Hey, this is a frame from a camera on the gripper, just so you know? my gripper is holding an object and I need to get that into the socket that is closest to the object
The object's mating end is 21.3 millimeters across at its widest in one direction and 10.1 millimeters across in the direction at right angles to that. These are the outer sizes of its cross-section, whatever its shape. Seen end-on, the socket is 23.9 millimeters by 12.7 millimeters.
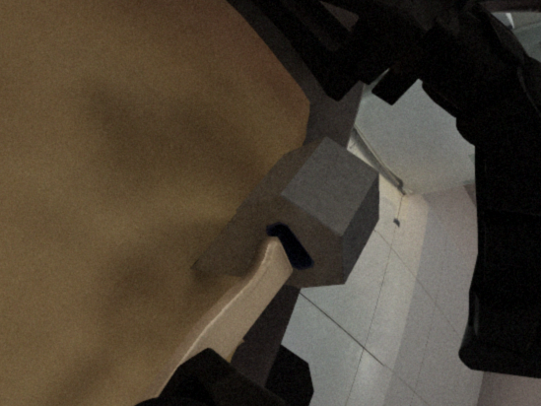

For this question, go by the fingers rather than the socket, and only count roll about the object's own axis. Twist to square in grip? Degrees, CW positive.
-15°
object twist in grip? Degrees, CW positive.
+15°
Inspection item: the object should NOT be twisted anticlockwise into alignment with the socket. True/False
False
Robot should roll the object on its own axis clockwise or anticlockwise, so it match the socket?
anticlockwise
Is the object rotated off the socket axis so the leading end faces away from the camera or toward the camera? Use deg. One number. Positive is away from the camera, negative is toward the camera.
-2
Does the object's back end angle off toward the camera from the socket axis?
no
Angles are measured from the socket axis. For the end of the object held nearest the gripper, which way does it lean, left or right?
left
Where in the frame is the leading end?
(280, 252)
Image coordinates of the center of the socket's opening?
(290, 246)
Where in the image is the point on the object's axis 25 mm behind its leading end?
(246, 293)
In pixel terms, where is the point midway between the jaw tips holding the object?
(202, 365)
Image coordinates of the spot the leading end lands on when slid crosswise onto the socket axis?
(284, 255)
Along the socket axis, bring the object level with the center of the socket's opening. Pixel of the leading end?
(286, 244)
